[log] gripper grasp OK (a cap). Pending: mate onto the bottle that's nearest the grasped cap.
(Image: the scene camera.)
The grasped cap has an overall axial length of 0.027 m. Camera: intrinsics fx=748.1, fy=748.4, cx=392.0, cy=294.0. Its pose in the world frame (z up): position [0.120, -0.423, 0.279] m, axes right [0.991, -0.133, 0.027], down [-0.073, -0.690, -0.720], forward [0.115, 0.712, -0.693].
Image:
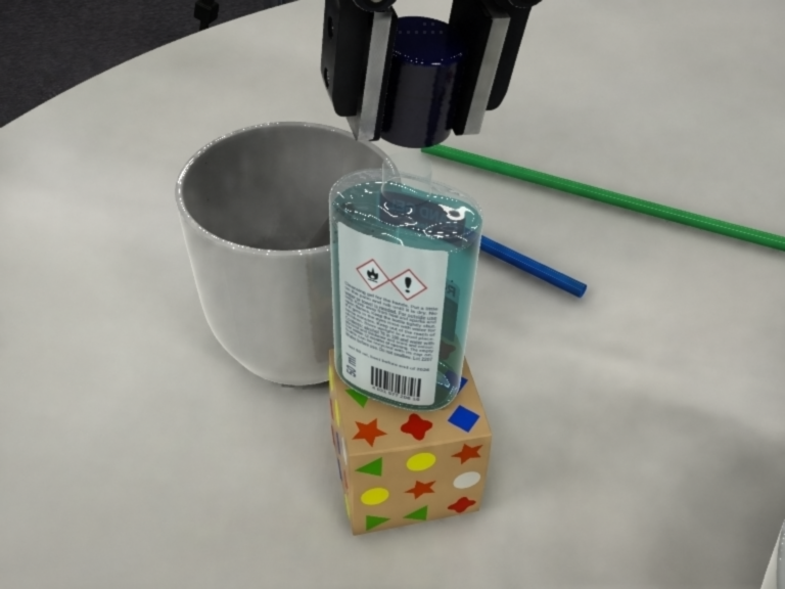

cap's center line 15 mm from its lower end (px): (417, 77)

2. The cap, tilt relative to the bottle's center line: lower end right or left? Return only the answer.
left
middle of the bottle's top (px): (405, 191)

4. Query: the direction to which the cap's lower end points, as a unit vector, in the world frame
[-0.08, 0.07, -0.99]

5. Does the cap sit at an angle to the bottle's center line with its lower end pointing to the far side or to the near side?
far side

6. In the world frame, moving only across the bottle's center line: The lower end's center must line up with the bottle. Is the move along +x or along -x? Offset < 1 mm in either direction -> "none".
none
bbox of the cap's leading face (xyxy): [368, 99, 451, 149]
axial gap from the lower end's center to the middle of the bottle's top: 0.0237 m
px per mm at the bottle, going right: 3.3
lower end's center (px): (409, 123)

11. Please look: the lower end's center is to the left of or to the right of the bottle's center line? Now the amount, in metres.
0.0002 m right
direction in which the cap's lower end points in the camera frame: [-0.11, 0.67, 0.73]

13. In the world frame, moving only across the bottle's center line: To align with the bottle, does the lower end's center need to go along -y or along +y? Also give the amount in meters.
0.0002 m +y

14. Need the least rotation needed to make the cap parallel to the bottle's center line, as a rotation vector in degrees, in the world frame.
[-4, -4, 0]
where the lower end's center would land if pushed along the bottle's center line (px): (406, 191)
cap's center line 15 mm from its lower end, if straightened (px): (412, 75)
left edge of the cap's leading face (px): (368, 118)
